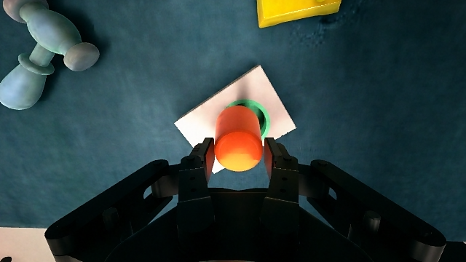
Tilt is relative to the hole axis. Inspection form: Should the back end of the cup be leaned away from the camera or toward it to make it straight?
The back end should be leaned 5° toward the camera.

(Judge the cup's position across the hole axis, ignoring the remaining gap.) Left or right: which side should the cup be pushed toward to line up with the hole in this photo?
right

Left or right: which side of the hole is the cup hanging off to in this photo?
left
